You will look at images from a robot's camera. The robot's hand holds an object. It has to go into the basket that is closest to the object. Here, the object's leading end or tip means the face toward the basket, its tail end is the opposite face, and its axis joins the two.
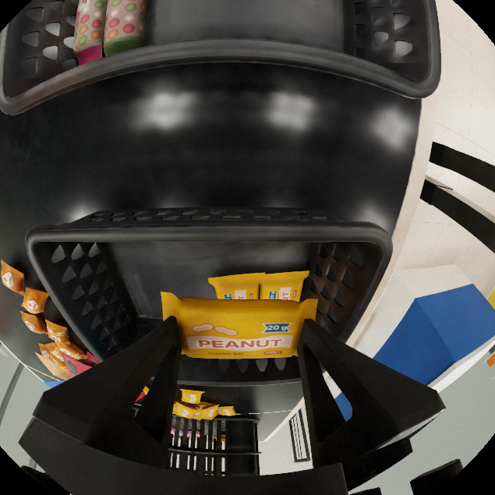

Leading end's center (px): (240, 322)
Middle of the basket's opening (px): (197, 342)
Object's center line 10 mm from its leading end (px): (240, 337)
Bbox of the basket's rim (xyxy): [26, 241, 389, 377]
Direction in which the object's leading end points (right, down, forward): [-0.01, -0.37, 0.93]
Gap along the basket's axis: 3 mm
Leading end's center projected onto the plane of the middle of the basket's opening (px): (239, 317)
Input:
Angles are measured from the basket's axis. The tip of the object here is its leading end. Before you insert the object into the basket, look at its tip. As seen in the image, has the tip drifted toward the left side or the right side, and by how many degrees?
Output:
The right side, 2 degrees
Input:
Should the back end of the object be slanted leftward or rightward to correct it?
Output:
It should be slanted rightward.
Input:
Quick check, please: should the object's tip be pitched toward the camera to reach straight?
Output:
Yes
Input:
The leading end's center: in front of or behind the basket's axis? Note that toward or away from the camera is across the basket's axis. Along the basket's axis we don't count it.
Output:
In front
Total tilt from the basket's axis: 10 degrees
